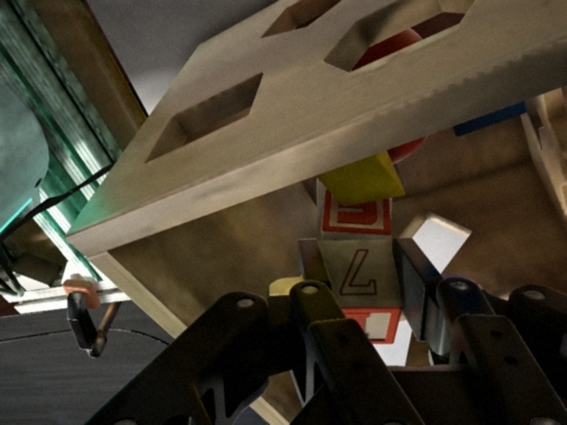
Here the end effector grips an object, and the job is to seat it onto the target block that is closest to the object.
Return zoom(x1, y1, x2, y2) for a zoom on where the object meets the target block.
zoom(240, 160, 430, 350)
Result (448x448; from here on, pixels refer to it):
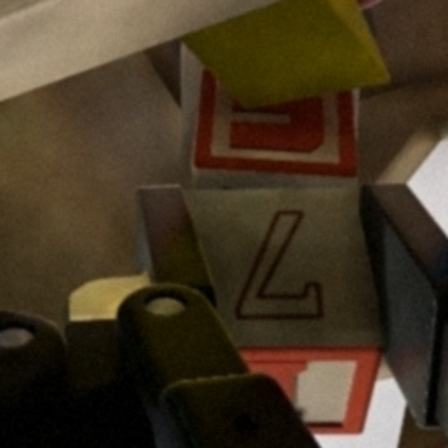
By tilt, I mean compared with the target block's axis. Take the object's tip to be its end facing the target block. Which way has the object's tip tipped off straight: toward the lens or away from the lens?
Toward the lens, by 8.9°.
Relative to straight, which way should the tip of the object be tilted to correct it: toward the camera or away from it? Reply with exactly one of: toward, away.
away
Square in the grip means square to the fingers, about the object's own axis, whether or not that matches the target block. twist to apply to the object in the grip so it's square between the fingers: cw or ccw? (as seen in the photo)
cw
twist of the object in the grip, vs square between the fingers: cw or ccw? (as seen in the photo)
ccw
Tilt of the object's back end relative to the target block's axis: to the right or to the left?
right
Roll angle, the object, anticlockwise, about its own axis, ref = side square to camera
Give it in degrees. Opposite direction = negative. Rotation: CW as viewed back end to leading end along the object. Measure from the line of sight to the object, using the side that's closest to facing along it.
-4.6
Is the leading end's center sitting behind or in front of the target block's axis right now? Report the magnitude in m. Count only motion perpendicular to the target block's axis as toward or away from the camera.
in front, 0.010 m
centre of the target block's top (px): (269, 229)
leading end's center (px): (266, 237)
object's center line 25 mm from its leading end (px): (275, 366)
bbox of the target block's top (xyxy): [189, 166, 359, 287]
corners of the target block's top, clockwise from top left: (190, 166), (359, 175), (343, 287), (189, 276)
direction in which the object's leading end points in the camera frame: [0.04, -0.76, 0.65]
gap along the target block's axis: 0.011 m
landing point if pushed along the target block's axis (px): (267, 191)
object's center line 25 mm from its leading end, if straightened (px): (262, 352)
